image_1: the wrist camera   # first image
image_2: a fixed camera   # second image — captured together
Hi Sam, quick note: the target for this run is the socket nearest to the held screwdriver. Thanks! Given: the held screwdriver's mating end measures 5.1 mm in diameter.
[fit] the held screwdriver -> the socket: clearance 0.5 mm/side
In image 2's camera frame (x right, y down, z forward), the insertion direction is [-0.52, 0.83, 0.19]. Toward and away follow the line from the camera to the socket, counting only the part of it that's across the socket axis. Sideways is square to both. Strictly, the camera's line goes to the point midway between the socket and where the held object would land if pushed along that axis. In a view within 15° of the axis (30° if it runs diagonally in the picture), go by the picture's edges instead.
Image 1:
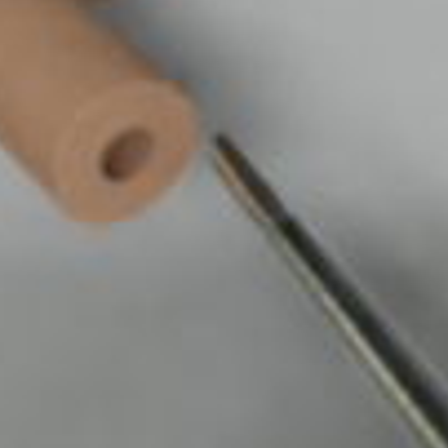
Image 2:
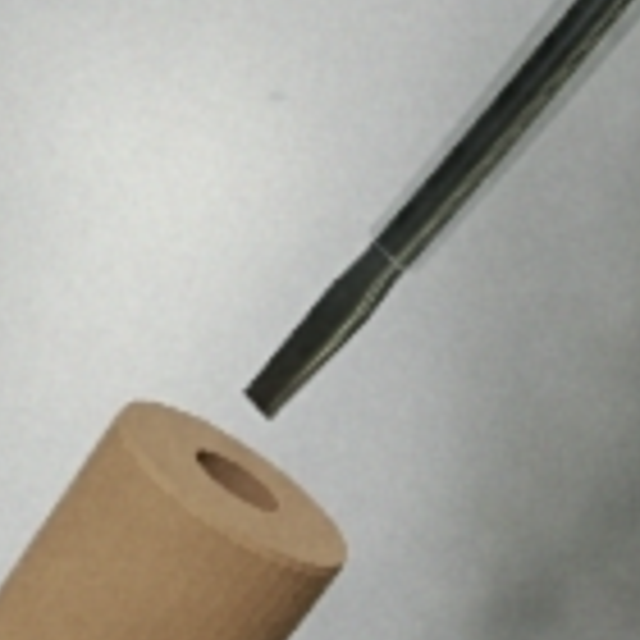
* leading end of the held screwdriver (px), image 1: [213, 142]
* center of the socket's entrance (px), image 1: [127, 155]
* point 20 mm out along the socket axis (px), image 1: [242, 267]
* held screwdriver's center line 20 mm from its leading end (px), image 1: [320, 275]
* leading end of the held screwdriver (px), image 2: [256, 406]
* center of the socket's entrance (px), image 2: [237, 480]
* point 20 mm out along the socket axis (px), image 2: [424, 205]
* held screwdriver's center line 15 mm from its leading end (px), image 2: [405, 237]
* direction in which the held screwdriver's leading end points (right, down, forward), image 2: [-0.61, 0.75, 0.24]
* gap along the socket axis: 2 mm
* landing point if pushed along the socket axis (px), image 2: [235, 436]
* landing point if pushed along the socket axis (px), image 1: [199, 130]

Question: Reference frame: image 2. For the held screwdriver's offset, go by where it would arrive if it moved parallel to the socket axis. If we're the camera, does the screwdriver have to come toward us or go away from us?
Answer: toward us

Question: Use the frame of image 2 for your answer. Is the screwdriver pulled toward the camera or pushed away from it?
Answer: pushed

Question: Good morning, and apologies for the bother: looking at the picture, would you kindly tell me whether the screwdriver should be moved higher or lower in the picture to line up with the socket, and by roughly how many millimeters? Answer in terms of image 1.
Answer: Lower, by 7 mm
